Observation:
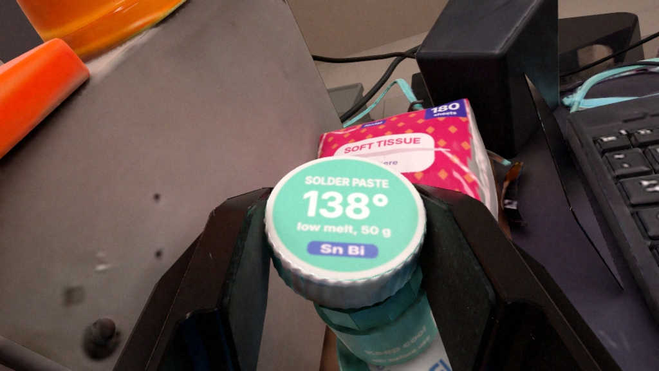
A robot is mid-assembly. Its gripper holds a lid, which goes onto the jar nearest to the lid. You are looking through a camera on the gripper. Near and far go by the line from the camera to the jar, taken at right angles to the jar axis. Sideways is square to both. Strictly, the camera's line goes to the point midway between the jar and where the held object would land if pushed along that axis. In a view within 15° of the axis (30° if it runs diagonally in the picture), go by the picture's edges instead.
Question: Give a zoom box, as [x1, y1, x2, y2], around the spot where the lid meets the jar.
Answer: [220, 111, 480, 371]
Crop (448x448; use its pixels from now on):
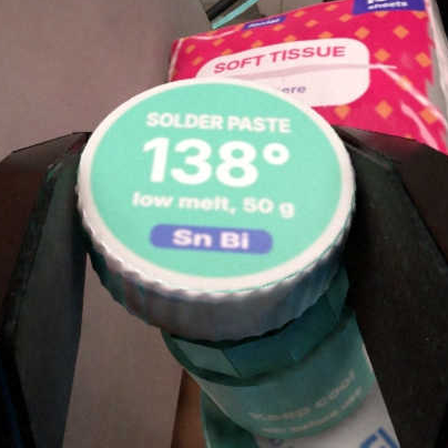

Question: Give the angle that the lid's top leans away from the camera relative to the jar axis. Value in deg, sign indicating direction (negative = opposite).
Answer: -13

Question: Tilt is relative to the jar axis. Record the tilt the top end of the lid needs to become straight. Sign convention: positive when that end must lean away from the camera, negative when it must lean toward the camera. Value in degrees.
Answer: 13°

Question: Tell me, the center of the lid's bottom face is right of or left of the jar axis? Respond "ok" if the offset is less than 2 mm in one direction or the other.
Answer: ok

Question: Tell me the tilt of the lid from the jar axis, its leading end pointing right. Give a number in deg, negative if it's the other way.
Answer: -18

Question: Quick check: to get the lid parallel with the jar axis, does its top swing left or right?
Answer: Left
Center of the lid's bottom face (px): (213,220)
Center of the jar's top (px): (235,252)
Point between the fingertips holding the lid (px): (207,141)
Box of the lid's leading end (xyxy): [85, 128, 342, 342]
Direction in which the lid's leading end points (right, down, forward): [0.01, 0.69, 0.73]
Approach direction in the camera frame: [0.38, 0.70, 0.61]
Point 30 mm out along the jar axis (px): (157,117)
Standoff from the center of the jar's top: 8.5 mm
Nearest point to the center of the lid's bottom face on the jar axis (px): (216,219)
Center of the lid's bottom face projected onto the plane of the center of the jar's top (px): (232,253)
